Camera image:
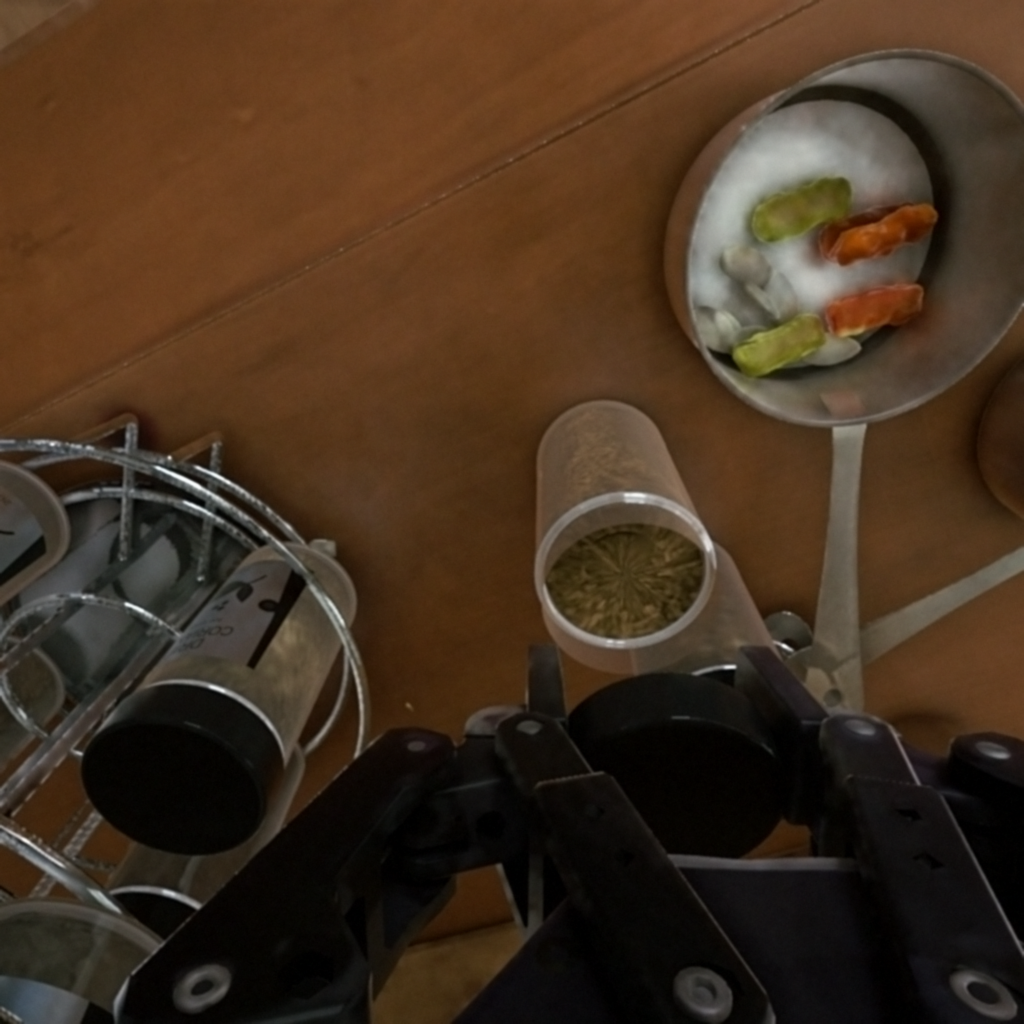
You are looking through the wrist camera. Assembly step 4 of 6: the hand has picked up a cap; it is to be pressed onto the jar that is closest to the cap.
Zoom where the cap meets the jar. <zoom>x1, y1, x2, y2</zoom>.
<zoom>440, 430, 920, 910</zoom>
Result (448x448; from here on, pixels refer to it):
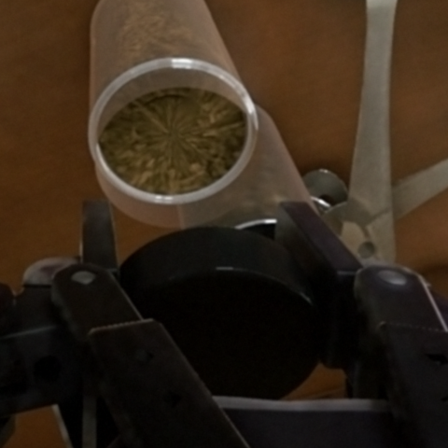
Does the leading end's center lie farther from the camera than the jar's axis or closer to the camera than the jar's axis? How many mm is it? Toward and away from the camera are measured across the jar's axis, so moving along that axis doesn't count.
Farther, 23.2 mm
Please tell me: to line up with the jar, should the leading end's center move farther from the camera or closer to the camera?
Closer
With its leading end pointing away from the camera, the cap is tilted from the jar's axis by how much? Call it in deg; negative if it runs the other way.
-2
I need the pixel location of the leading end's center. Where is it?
(206, 302)
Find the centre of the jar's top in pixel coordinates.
(172, 138)
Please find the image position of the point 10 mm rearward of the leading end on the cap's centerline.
(213, 339)
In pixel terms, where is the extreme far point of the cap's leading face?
(220, 368)
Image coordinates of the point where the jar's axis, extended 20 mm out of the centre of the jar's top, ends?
(182, 183)
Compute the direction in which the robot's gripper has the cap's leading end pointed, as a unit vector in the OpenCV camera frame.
[0.04, -0.47, 0.88]
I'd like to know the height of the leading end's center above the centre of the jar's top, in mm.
33.3 mm
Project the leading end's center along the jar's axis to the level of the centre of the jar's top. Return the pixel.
(187, 210)
